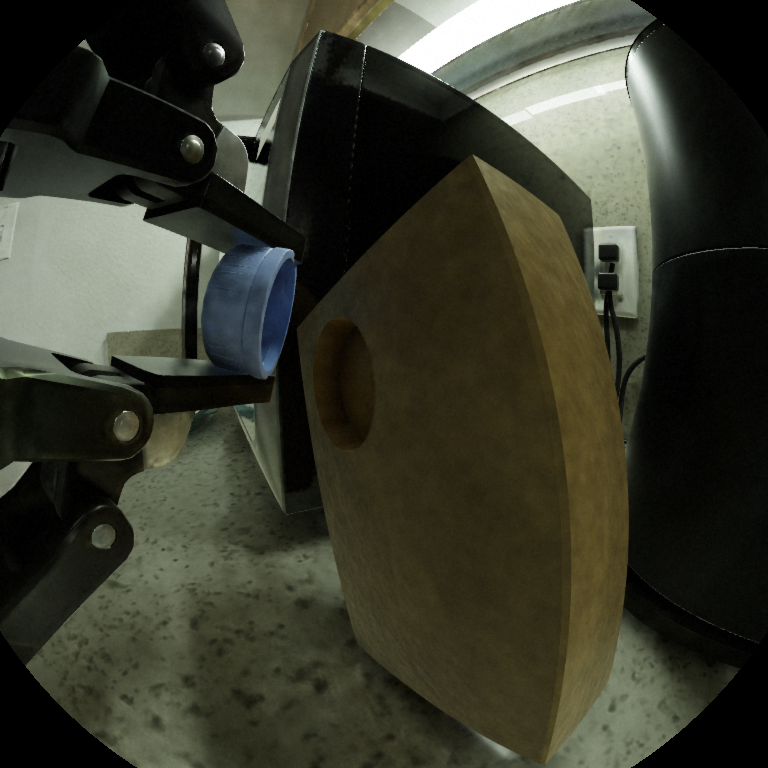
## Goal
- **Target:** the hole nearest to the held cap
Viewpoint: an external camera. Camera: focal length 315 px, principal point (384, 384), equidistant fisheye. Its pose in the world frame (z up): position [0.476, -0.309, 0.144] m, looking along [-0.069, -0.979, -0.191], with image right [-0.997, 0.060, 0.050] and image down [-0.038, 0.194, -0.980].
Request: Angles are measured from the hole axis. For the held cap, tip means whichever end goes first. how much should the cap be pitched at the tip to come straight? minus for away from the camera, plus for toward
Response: -26°

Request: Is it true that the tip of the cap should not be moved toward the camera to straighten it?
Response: Yes

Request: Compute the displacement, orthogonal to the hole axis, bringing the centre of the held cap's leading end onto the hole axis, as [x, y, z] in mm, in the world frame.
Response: [-1.9, 3.3, -17.4]

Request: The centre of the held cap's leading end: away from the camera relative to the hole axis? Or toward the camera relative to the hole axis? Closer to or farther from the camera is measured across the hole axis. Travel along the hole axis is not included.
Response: away

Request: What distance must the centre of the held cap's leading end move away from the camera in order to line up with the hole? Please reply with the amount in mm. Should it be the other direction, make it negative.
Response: -2.1

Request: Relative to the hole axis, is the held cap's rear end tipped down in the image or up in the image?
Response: up

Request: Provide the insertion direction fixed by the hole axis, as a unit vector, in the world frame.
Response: [-0.86, -0.51, 0.00]

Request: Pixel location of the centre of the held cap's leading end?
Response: (279, 314)

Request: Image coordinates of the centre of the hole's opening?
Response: (338, 384)

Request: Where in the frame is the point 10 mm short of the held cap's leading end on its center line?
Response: (241, 307)

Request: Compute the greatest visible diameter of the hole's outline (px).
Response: 135 px

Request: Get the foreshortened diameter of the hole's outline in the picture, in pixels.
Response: 61 px

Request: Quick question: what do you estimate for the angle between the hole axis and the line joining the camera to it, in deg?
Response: 64°

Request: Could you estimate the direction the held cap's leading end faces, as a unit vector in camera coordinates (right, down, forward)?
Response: [0.97, 0.20, 0.16]

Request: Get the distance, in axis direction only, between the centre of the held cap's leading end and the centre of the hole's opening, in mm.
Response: 14.5 mm

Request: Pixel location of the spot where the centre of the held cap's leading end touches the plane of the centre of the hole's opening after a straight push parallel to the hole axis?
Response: (333, 315)
